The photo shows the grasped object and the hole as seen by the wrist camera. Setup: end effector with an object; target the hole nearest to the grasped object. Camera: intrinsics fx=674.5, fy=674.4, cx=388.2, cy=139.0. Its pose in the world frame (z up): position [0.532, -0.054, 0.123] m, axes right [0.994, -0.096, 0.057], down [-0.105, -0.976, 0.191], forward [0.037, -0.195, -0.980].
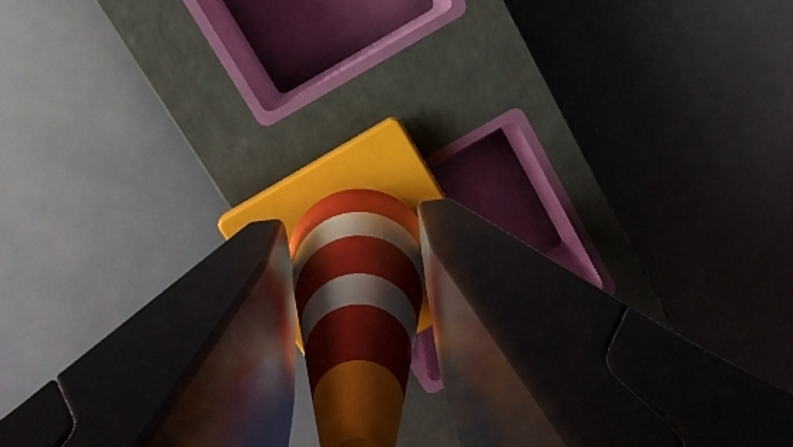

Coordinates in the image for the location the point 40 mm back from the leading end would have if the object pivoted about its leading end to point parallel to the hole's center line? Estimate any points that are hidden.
(366, 424)
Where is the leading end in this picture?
(359, 250)
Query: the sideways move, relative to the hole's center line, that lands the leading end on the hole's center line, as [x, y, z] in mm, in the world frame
[15.9, -3.7, 0.0]
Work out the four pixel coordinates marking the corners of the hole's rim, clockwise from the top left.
(332, 221), (514, 119), (605, 289), (432, 383)
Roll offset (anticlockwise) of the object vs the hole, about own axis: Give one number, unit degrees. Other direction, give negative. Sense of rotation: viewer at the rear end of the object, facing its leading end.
1
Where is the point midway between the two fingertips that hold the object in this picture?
(348, 251)
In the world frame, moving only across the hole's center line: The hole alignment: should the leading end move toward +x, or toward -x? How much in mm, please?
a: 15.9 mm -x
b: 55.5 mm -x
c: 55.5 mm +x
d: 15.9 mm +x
d
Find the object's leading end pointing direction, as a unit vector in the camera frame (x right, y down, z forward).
[-0.04, -0.19, 0.98]
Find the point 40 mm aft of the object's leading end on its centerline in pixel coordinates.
(358, 425)
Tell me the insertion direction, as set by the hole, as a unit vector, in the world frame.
[0.00, 0.00, -1.00]
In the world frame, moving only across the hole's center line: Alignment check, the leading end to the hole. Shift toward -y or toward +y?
-y
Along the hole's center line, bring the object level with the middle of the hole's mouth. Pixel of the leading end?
(359, 244)
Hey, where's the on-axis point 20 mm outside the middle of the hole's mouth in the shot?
(503, 319)
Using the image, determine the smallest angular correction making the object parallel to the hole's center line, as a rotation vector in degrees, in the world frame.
[0, 1, 0]
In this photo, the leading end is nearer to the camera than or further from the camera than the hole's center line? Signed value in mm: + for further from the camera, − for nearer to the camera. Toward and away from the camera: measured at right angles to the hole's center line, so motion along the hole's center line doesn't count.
-6.3
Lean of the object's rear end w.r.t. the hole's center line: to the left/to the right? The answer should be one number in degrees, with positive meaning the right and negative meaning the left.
-1
